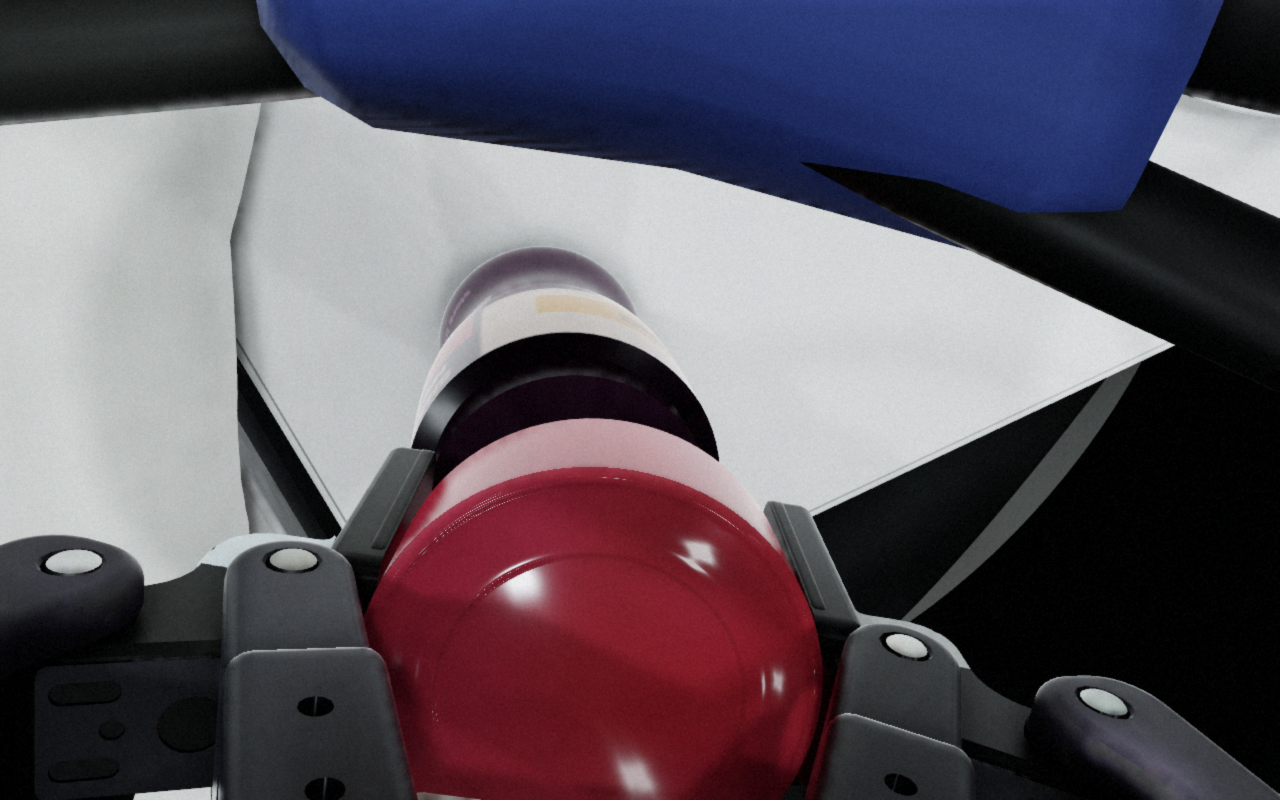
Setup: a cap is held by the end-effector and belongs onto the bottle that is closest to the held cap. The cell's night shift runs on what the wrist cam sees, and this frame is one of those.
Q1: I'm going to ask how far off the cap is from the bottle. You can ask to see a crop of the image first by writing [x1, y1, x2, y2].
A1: [270, 40, 1030, 800]
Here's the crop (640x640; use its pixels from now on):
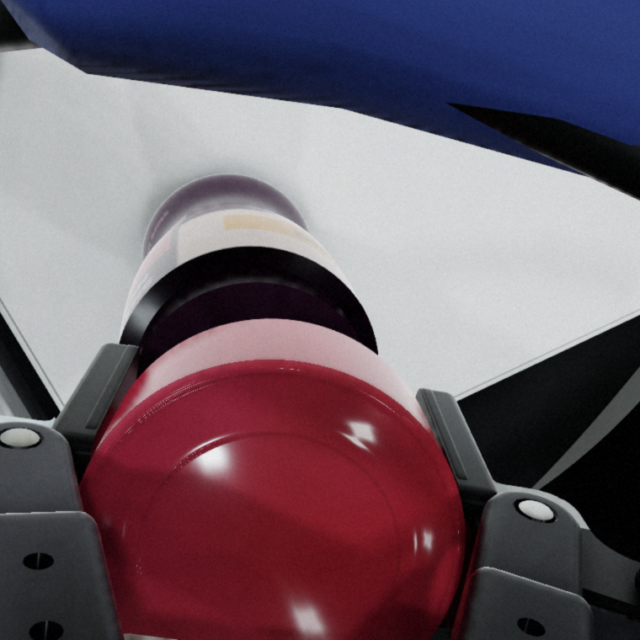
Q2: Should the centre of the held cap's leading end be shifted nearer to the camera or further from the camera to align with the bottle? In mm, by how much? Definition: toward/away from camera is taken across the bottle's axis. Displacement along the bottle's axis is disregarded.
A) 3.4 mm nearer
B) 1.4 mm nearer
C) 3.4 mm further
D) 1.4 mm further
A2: A
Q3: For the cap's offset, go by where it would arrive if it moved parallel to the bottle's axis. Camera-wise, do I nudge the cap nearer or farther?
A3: nearer
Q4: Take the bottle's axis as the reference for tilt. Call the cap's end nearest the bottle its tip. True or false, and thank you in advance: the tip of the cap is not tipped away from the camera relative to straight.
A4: False
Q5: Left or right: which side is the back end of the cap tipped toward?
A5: Left
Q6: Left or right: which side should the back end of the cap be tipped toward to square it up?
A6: Right
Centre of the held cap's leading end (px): (270, 478)
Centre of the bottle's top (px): (254, 399)
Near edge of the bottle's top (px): (232, 283)
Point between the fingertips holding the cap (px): (272, 416)
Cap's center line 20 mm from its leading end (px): (269, 546)
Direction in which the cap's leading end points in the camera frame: [-0.04, -0.23, 0.97]
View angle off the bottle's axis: 23 degrees
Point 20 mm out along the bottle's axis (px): (263, 451)
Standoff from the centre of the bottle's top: 22.7 mm
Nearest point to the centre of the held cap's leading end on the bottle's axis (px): (264, 459)
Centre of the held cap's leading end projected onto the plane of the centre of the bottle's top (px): (258, 416)
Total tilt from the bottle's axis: 6 degrees
